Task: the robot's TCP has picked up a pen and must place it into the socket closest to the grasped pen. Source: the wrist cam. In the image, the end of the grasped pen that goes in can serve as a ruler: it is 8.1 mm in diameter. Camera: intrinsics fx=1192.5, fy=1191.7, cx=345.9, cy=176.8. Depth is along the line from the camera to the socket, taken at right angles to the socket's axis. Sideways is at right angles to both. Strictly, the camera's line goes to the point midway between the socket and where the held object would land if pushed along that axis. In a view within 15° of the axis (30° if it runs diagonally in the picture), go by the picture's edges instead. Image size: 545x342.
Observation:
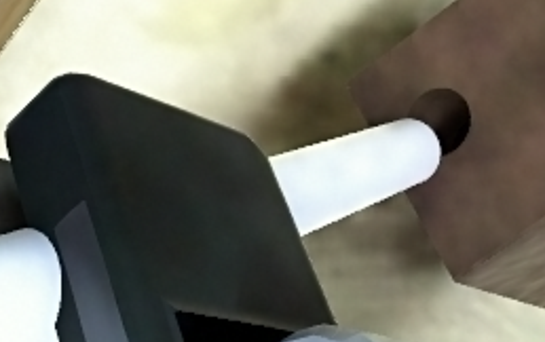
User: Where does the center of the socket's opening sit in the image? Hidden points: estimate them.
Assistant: (437, 122)
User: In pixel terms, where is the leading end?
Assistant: (412, 150)
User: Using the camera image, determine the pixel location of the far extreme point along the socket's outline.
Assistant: (410, 108)
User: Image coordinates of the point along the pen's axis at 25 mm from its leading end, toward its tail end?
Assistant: (334, 179)
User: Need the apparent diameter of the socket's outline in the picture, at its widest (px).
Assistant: 71
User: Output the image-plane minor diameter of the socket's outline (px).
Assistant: 62
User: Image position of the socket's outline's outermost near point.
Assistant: (466, 137)
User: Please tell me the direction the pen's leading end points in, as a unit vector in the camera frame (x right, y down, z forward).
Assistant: [0.38, -0.14, 0.91]
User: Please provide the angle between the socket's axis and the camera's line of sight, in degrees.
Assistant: 28
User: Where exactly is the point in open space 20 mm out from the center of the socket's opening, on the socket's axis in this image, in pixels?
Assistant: (365, 81)
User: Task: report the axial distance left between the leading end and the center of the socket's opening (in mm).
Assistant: 3.8
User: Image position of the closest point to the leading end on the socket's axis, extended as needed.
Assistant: (425, 115)
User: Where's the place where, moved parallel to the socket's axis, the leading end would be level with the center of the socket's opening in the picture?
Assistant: (425, 156)
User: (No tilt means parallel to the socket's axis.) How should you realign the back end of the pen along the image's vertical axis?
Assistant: Tilt it up
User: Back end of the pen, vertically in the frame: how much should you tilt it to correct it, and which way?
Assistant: 14°, up
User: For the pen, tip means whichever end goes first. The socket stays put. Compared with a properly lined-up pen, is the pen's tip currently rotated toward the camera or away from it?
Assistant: The tip is rotated 14° away from the camera.
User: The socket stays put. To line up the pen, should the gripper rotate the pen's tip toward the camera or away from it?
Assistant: Rotate the tip 14° toward the camera.
